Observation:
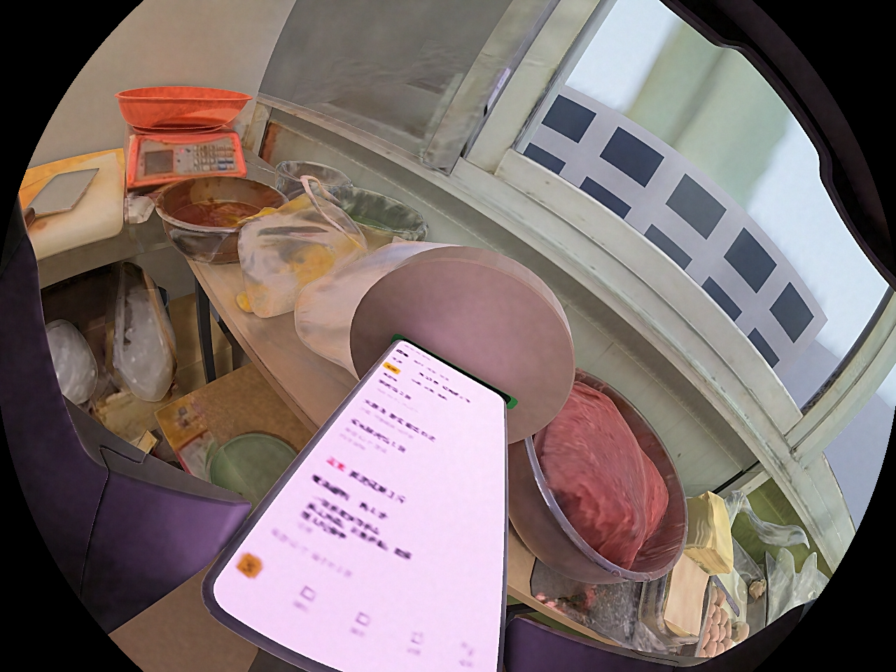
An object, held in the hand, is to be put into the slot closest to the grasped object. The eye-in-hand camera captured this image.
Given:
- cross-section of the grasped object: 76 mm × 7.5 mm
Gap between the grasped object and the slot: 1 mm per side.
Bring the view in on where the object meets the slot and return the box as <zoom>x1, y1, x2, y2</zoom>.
<zoom>180, 222, 630, 672</zoom>
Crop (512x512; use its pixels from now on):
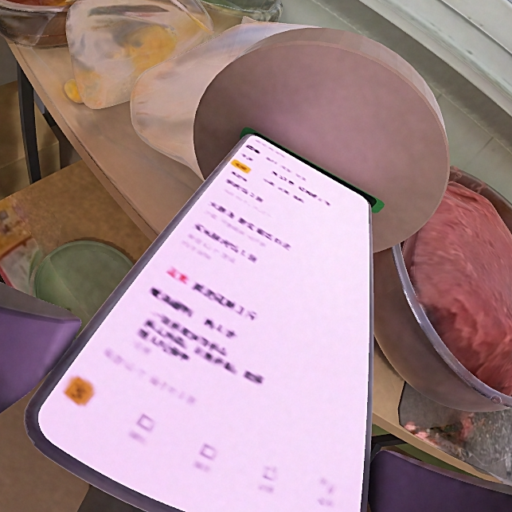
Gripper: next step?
Swing the object's tail end 13 degrees further from the camera, pivoting on its leading end. Move the object 2.7 mm to the right and 1.6 mm further from the camera. Then guide it straight in.
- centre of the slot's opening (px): (313, 172)
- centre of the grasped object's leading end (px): (308, 170)
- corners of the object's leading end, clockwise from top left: (254, 132), (367, 197), (360, 206), (249, 142)
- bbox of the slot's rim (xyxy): [246, 130, 379, 210]
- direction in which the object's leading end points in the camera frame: [0.14, -0.32, 0.94]
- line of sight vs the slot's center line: 40 degrees
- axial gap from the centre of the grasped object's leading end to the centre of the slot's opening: 1.9 mm
